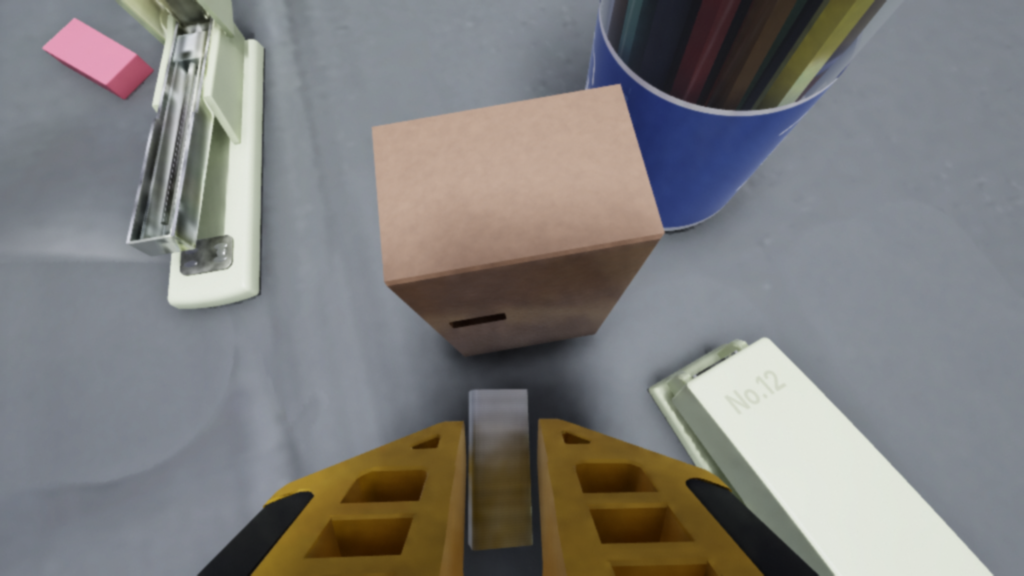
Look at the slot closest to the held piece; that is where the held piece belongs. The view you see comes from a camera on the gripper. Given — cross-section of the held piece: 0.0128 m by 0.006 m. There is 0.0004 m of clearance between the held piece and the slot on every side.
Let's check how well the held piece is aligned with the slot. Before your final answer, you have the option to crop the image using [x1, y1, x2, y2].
[360, 196, 740, 576]
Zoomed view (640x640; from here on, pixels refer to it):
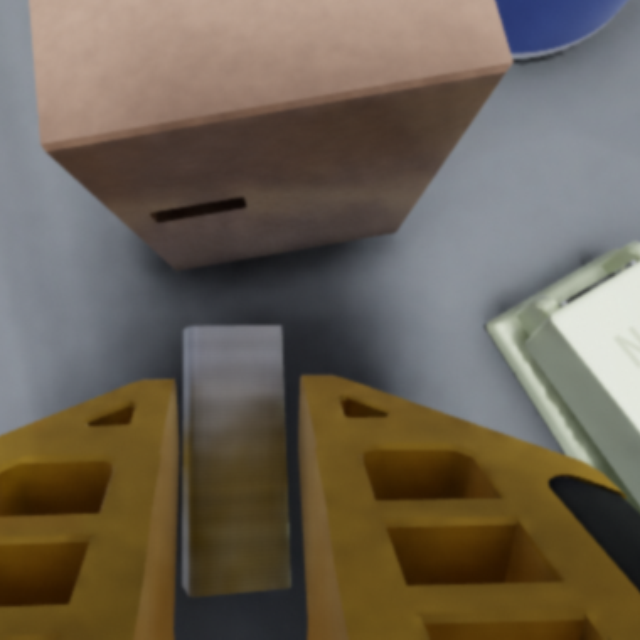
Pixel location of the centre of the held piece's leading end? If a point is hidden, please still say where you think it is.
(232, 327)
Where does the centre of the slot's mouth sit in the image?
(199, 210)
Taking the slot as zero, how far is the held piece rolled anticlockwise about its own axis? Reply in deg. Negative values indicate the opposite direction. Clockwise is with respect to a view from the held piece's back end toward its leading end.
-16.7
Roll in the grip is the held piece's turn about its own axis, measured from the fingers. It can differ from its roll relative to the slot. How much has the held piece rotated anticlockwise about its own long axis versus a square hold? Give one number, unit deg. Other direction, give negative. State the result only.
-12.2
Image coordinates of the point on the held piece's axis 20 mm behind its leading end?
(235, 485)
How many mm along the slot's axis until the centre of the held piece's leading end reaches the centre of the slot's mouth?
17.1 mm
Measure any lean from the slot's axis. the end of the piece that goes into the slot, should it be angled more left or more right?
left
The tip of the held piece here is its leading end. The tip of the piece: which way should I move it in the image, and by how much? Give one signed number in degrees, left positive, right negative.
7.9°
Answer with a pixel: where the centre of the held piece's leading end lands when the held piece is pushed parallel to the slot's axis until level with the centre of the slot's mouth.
(214, 208)
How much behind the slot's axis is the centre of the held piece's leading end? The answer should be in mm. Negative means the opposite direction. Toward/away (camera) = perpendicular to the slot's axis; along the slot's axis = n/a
0.3
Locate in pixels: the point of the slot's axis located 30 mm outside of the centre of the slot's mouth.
(230, 429)
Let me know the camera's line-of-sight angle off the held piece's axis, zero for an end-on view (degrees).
85.6°
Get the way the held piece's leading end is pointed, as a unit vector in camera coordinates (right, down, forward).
[-0.03, -0.95, 0.30]
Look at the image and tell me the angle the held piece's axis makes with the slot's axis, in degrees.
7.9°
